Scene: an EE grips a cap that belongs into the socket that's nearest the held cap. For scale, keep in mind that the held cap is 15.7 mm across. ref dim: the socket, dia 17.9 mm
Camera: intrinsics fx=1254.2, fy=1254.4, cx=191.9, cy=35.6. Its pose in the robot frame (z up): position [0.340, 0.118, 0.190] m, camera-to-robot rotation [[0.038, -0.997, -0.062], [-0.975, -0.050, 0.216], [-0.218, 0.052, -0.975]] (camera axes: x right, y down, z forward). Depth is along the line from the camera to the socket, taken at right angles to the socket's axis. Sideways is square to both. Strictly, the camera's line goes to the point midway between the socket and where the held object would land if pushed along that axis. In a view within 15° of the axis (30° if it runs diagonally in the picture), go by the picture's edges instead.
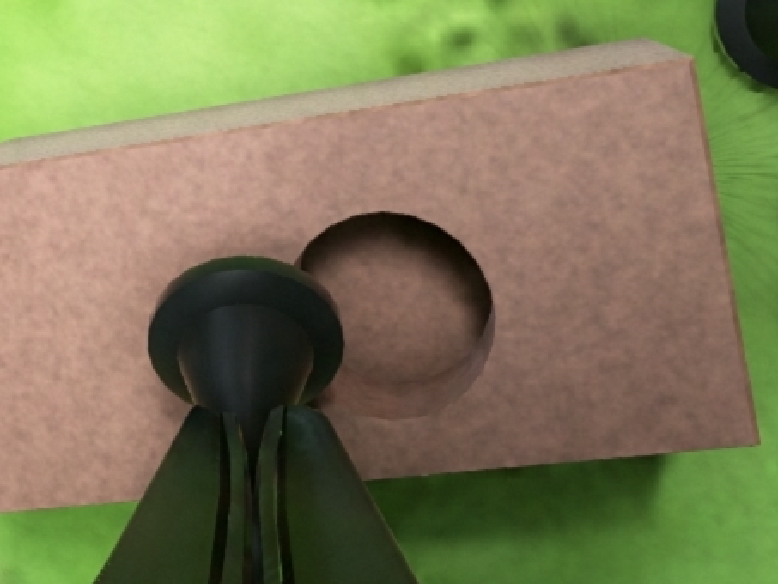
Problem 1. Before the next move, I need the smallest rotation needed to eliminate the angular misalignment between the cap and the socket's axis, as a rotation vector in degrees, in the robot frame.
[-10, 26, 0]
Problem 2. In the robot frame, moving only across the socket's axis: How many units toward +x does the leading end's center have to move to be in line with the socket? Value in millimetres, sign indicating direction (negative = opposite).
-0.1
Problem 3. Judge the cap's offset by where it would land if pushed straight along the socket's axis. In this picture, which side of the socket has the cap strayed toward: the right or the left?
It has strayed toward the left.
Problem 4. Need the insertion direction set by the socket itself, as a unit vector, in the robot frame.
[0.00, 0.00, -1.00]
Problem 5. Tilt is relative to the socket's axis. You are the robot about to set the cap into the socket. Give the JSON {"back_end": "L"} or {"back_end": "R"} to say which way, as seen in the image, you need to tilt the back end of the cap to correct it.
{"back_end": "L"}
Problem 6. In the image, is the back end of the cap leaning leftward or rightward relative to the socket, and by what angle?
Rightward, 18°
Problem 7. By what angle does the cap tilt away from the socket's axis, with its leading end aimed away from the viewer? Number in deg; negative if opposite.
-21
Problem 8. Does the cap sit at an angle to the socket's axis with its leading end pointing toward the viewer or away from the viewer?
Toward
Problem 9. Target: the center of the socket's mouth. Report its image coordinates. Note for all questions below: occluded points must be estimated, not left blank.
(386, 316)
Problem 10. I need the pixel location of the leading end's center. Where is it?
(245, 323)
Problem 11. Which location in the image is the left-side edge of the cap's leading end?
(152, 300)
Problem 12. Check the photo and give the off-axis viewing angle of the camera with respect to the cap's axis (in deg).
42°
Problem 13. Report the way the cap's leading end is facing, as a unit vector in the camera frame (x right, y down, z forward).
[0.04, -0.49, 0.87]
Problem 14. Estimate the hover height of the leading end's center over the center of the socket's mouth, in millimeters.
6.7 mm
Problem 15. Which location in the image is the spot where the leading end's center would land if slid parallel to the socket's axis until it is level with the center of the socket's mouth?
(259, 302)
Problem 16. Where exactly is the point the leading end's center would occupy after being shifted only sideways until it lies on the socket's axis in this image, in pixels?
(381, 338)
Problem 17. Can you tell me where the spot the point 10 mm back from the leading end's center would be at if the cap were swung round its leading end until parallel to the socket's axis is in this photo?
(221, 360)
